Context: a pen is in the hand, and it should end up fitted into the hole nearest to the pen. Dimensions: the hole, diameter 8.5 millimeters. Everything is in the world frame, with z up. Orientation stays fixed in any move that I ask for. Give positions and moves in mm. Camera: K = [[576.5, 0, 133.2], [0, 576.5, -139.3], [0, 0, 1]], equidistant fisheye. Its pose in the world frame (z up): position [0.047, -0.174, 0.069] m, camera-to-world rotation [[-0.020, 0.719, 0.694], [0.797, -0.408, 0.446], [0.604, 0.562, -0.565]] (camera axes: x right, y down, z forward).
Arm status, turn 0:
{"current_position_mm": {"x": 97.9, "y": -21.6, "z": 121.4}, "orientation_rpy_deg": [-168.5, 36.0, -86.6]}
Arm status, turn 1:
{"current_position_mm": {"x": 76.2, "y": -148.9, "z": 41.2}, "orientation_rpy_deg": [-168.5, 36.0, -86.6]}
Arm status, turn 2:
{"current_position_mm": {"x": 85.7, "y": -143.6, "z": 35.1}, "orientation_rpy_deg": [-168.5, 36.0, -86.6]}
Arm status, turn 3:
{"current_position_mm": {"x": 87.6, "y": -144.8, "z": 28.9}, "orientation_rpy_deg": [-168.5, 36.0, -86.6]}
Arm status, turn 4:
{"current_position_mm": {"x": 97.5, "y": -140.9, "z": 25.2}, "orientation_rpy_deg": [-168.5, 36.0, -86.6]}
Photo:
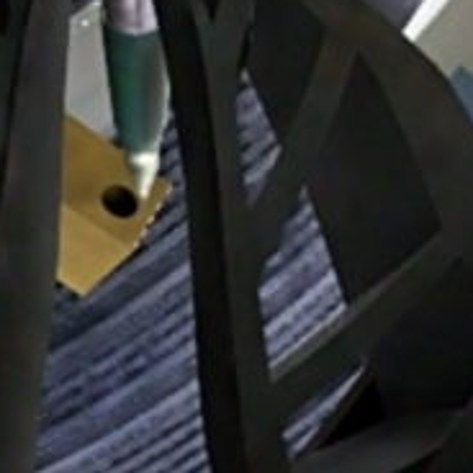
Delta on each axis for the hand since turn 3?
{"x": 9.9, "y": 3.9, "z": -3.7}

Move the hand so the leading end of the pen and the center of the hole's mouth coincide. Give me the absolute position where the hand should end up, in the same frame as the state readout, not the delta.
{"x": 98.7, "y": -145.0, "z": 22.3}

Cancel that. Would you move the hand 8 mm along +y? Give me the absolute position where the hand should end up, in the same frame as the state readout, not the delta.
{"x": 97.5, "y": -132.9, "z": 25.2}
